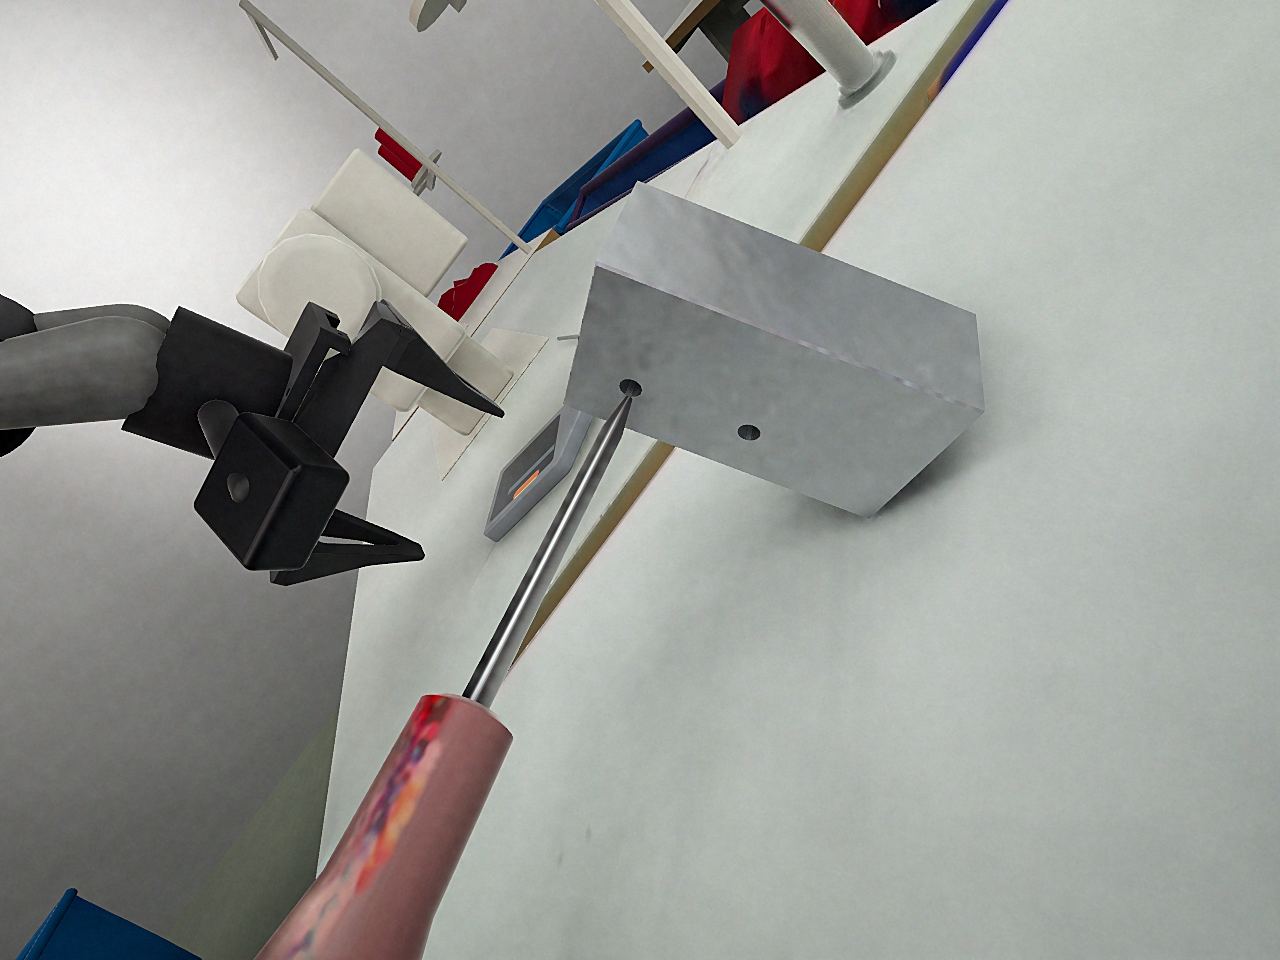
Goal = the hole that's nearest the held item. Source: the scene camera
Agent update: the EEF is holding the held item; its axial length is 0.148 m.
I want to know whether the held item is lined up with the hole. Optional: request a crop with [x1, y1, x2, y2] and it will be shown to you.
[490, 350, 680, 540]
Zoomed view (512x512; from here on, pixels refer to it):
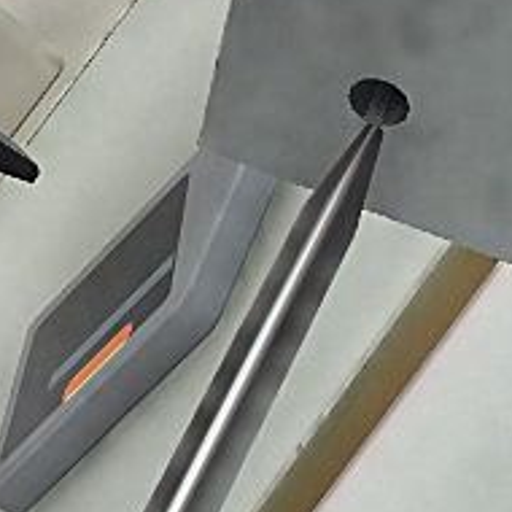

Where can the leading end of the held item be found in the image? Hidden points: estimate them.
x=373, y=132

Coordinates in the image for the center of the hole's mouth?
x=378, y=102

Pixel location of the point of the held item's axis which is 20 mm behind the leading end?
x=290, y=297

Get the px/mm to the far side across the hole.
8.2

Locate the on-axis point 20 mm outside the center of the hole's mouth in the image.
x=312, y=277

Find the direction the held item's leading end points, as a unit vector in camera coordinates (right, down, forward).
[0.31, -0.71, 0.63]

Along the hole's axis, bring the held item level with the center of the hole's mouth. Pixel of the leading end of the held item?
x=383, y=107

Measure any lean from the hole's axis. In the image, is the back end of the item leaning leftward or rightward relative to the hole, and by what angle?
Leftward, 4°

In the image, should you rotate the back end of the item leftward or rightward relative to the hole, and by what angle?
Rightward, 4°

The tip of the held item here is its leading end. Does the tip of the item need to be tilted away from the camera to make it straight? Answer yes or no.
no

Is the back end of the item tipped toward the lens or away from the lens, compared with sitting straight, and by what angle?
Toward the lens, 3°
